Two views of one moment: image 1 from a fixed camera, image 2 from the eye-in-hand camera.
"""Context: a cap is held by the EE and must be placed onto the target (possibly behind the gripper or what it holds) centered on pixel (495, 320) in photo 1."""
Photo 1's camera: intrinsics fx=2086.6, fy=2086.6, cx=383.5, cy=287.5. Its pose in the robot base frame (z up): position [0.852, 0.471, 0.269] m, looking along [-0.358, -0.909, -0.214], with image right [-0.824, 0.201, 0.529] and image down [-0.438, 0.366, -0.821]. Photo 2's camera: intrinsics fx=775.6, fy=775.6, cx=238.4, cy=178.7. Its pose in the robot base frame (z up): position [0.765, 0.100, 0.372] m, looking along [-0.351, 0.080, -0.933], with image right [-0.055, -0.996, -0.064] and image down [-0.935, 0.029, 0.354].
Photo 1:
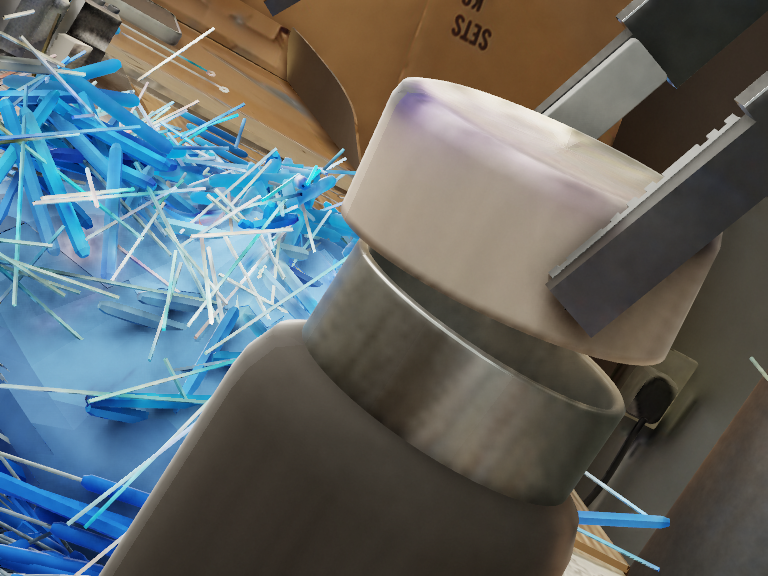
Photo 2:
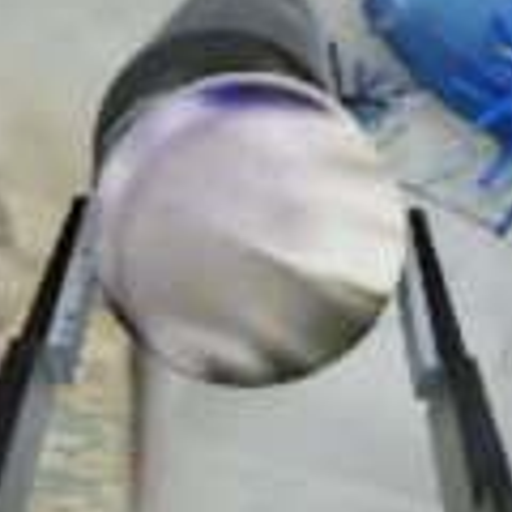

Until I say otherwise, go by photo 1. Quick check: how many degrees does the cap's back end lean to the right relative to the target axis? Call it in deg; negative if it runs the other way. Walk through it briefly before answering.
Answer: Leading end at [503, 278]
20 mm back along its center line: [548, 185]
If it were straight, that would be at [561, 191]
The difference has a component of 14.4 px to the left
At about 5.29 px/mm, that's 14.4 / 5.29 = 2.7 mm
Its back end leans asin(2.7 / 20) = 8° that way, so its leading end points to the right
Answer: -8

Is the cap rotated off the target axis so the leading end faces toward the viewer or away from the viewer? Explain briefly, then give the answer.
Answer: Leading end at [503, 278]
20 mm back along its center line: [548, 185]
If it were straight, that would be at [561, 191]
The difference has a component of 0.5 px toward the viewer
At about 0.69 px/mm, that's 0.5 / 0.69 = 0.7 mm
Its back end leans asin(0.7 / 20) = 2° that way, so its leading end points away from the viewer
Answer: away

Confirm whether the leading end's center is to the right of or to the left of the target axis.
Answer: left

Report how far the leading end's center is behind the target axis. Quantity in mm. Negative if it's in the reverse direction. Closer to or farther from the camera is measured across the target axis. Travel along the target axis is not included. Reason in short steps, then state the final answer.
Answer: Photo 1: leading end at [503, 278], target at [495, 320]
Photo 2: leading end at [249, 211], target at [206, 198]
Let g be the gap along the axis, d the offset away from photo 1's camera, and s the offset to the right in photo 1
s ≈ -3.0 mm
In photo 1 it looks 7.6 mm out along the axis: 0.98 g + 0.2 d = 7.6
In photo 2 it looks 10.9 mm across the axis (right is positive): 0.99 d - 0.11 s = 10.9
Solving: g = 5.6 mm, d = 10.7 mm
Answer: 10.7

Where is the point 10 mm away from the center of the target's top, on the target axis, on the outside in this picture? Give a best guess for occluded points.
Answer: [524, 276]

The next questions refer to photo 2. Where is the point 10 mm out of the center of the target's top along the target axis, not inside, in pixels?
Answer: [202, 213]

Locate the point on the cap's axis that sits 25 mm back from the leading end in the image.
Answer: [245, 242]

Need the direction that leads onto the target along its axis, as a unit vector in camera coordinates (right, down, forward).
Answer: [0.06, -0.35, 0.93]

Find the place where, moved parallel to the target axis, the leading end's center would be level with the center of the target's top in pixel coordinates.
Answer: [250, 203]

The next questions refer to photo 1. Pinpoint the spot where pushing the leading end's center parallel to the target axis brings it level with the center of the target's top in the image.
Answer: [487, 302]
